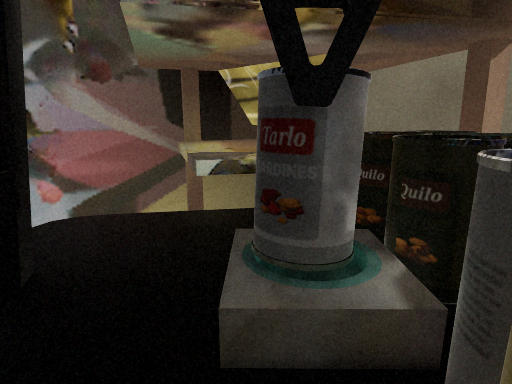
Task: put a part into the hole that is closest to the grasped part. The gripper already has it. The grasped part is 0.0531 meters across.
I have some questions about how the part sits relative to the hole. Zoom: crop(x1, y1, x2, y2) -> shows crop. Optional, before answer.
crop(180, 60, 450, 330)
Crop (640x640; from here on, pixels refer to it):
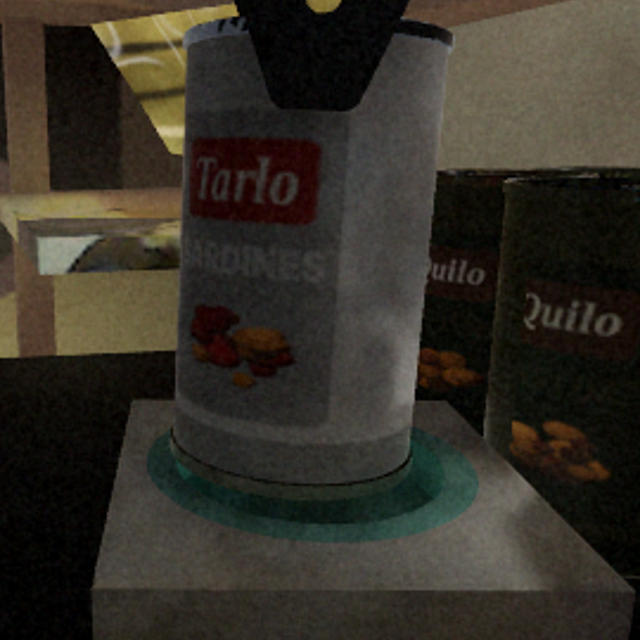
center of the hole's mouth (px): [306, 459]
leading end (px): [287, 448]
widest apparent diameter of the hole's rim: 269 px
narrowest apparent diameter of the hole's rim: 109 px
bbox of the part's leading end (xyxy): [170, 409, 410, 500]
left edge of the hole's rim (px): [177, 450]
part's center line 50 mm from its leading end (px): [302, 225]
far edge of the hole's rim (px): [307, 413]
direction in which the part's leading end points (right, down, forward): [-0.03, 0.98, 0.20]
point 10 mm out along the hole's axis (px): [308, 417]
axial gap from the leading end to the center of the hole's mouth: 2.5 mm
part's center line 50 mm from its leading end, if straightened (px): [295, 226]
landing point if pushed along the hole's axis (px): [287, 458]

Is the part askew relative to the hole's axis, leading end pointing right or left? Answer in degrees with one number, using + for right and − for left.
-1.8

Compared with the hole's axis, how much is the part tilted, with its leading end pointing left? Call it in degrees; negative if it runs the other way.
1.8

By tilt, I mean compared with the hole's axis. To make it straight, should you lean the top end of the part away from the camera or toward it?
toward

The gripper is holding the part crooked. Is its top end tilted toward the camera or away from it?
away
